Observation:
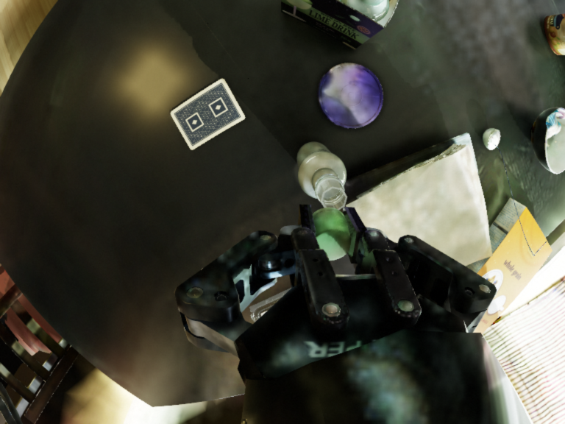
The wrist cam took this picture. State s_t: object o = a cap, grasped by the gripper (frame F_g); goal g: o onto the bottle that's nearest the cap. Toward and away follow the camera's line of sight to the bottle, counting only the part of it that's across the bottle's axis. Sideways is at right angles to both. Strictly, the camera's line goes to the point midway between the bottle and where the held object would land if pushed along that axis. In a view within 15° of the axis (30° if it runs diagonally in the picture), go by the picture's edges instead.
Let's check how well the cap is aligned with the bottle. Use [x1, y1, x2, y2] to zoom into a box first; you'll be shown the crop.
[260, 160, 360, 260]
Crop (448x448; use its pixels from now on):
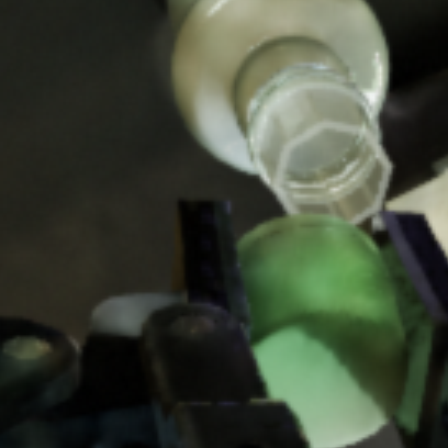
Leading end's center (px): (301,283)
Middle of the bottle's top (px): (332,177)
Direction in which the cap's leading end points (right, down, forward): [0.03, -0.56, 0.83]
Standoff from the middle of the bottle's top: 28.7 mm
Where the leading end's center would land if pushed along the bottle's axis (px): (277,209)
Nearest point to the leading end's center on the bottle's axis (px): (365,247)
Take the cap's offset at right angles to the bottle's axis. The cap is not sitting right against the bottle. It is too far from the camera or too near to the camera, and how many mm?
Too far from the camera, by 1.6 mm.
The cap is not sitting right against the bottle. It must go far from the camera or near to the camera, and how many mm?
Near to the camera, by 1.6 mm.
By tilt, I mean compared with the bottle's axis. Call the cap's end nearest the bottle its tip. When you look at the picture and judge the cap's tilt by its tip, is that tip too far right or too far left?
The tip is too far right.
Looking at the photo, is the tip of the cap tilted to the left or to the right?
To the right.
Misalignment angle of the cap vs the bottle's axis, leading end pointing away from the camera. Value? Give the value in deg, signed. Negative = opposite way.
-9.7
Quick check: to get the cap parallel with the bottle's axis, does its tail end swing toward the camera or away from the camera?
Toward
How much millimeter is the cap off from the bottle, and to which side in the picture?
10.7 mm to the left
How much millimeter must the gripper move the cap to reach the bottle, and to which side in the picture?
10.7 mm to the right
